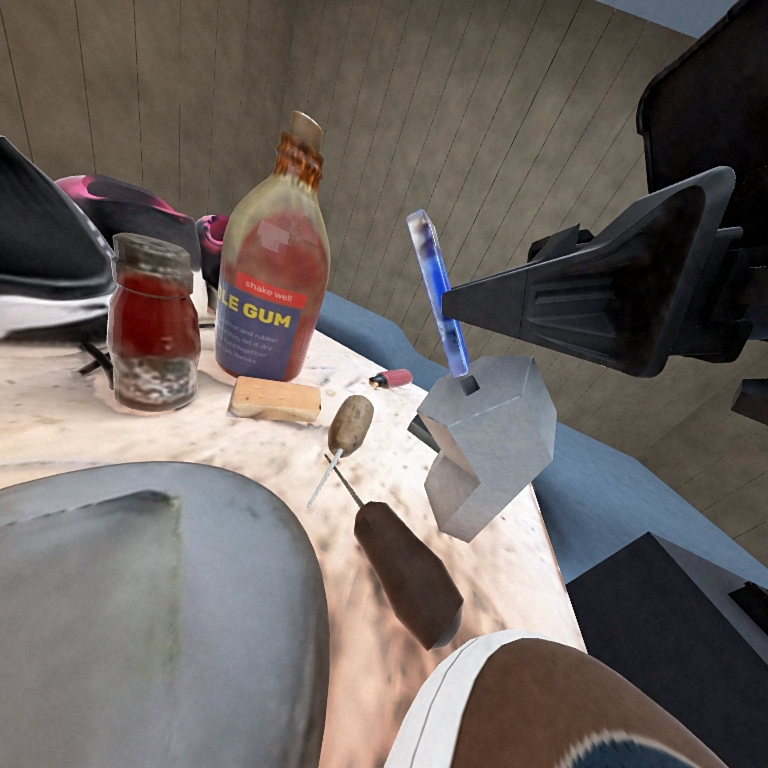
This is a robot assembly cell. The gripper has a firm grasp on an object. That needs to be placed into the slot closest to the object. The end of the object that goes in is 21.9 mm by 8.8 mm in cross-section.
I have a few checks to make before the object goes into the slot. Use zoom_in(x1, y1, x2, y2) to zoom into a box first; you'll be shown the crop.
zoom_in(330, 220, 530, 420)
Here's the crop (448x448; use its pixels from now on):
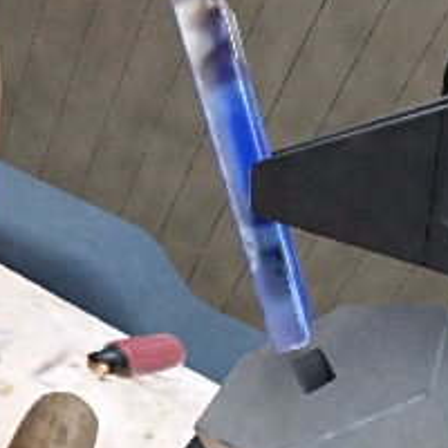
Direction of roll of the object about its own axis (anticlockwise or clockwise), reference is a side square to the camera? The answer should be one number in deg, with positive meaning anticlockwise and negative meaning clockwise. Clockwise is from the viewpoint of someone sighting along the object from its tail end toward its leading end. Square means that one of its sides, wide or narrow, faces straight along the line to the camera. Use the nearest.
-10
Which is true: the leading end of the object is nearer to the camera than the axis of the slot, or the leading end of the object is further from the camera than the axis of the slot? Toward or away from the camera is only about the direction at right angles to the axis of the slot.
Further
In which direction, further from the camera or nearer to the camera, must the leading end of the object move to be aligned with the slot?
Nearer
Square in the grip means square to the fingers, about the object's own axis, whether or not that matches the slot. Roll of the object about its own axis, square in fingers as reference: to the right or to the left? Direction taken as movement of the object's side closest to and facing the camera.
Left
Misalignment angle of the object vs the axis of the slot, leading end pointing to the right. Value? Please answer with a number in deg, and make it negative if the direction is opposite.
-12
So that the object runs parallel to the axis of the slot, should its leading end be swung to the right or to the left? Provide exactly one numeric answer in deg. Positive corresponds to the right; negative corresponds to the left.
12
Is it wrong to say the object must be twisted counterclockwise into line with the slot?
No
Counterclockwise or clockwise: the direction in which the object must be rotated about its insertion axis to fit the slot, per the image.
counterclockwise
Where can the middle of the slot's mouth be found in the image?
(311, 369)
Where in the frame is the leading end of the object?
(294, 336)
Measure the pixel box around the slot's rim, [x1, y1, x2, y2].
[289, 347, 335, 395]
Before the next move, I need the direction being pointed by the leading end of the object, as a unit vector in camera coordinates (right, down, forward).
[0.36, 0.88, 0.32]
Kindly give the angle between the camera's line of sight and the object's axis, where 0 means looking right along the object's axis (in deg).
69°
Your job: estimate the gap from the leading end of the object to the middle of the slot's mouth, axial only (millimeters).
8.5 mm
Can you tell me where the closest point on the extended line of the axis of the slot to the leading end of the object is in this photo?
(296, 343)
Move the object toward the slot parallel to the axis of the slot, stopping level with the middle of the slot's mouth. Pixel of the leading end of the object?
(308, 362)
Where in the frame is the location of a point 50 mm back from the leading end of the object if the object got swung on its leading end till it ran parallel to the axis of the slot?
(201, 166)
